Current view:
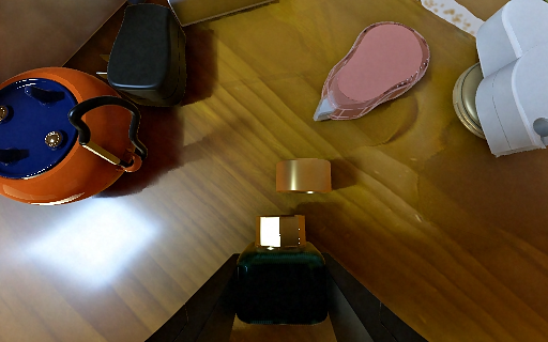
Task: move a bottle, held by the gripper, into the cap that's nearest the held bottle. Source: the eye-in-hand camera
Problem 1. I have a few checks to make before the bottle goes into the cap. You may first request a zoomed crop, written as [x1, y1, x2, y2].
[190, 162, 370, 342]
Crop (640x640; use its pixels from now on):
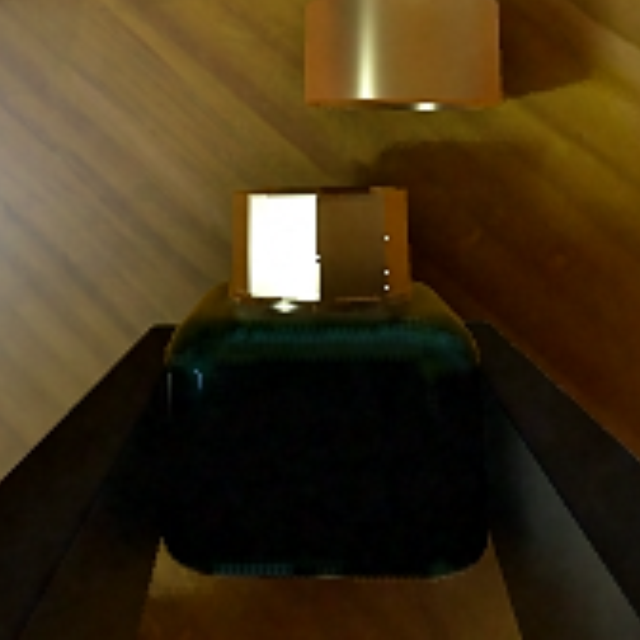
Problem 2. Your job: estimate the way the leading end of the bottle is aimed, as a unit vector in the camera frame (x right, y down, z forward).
[-0.01, -0.98, 0.20]
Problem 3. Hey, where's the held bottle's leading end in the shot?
(318, 188)
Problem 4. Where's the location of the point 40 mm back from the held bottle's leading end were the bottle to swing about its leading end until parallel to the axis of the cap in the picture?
(316, 480)
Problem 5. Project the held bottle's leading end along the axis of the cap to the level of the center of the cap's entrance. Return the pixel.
(319, 104)
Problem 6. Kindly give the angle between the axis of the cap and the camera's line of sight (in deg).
88°
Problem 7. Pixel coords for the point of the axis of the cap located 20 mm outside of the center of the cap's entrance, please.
(402, 237)
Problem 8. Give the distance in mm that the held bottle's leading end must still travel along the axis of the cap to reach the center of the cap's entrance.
12.4 mm
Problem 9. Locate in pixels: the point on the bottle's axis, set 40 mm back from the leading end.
(322, 487)
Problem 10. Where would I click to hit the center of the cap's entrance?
(400, 106)
